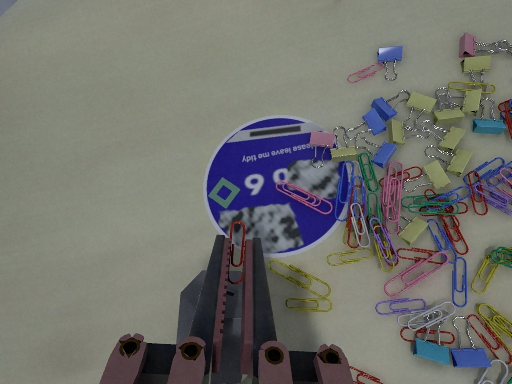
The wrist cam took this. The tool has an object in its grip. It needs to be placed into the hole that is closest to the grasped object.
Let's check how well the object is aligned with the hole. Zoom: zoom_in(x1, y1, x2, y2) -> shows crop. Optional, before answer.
zoom_in(160, 200, 310, 350)
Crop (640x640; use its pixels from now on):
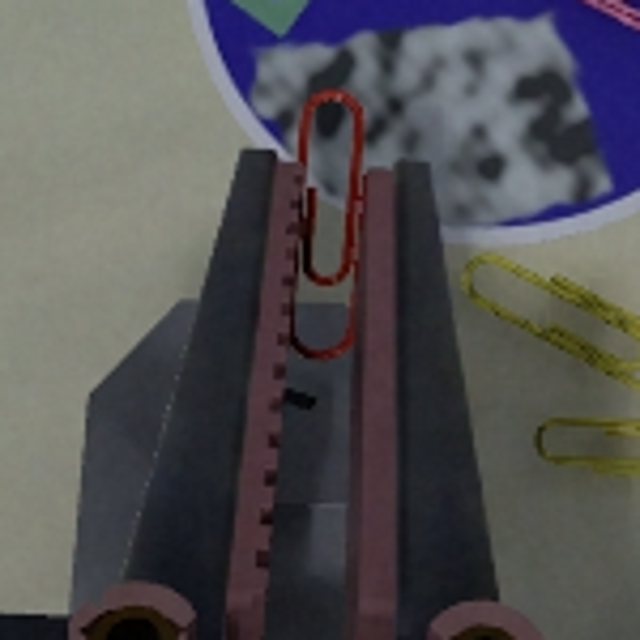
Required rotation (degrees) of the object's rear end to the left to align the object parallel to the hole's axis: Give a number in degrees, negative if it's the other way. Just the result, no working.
-3.4
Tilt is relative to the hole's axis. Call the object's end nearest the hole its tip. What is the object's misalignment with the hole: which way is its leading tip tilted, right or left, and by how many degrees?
Right, 3.4 degrees
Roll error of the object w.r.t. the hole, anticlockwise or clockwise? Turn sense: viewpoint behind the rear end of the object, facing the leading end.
Anticlockwise
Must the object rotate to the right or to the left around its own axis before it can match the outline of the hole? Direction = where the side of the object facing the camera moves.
Left
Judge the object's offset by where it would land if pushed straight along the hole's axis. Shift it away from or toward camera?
Away
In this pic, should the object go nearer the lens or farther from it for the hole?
Farther
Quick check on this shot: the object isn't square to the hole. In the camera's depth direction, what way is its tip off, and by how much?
Toward the camera, 9.5°
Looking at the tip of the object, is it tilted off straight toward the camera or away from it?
Toward
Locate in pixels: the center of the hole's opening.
[277, 391]
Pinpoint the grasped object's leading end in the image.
[318, 359]
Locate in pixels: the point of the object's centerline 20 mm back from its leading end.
[331, 201]
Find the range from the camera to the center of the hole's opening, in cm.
18.9 cm
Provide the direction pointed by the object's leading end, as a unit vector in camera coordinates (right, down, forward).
[-0.09, 0.98, 0.17]
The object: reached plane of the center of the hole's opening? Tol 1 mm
No
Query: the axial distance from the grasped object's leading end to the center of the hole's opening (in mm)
14.0 mm
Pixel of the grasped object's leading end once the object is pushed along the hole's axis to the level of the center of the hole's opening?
[304, 454]
